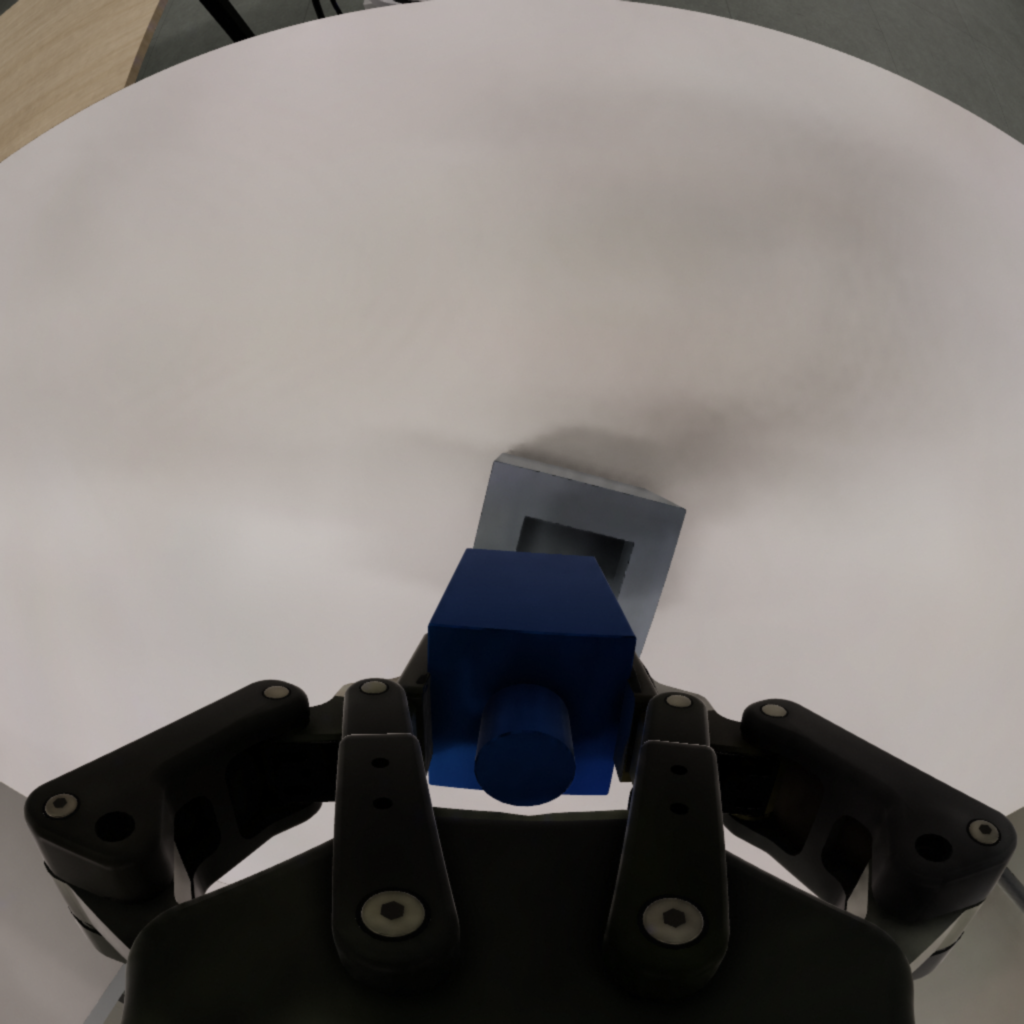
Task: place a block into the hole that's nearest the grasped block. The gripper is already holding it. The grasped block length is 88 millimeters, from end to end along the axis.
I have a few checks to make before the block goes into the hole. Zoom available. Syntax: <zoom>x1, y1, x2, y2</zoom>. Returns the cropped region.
<zoom>350, 470, 770, 890</zoom>
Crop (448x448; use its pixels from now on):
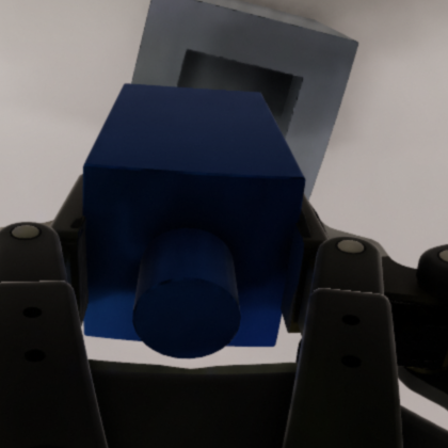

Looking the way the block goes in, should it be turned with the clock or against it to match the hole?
With it

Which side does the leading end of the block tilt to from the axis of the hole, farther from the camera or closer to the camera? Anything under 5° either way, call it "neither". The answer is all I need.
neither

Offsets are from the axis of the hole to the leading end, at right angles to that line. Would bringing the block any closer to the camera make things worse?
Yes

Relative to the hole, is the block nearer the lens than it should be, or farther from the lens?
Nearer

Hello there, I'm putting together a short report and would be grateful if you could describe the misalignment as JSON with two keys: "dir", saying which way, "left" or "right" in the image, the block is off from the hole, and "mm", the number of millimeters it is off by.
{"dir": "left", "mm": 17.0}

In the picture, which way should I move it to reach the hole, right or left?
right

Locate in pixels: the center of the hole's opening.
[230, 120]

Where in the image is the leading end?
[187, 152]

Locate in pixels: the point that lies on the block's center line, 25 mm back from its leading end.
[187, 183]

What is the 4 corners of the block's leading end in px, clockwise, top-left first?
[123, 82], [261, 92], [247, 215], [118, 207]

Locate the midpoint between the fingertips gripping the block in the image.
[186, 211]

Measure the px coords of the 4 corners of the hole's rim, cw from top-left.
[186, 48], [303, 77], [270, 186], [157, 161]

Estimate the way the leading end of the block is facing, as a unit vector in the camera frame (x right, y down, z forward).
[0.03, -0.16, 0.99]

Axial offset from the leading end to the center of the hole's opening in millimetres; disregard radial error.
52.5 mm

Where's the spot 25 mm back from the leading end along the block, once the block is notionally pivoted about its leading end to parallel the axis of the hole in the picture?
[187, 183]

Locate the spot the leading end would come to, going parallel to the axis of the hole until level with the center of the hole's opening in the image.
[187, 109]

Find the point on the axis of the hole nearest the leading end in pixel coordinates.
[241, 166]
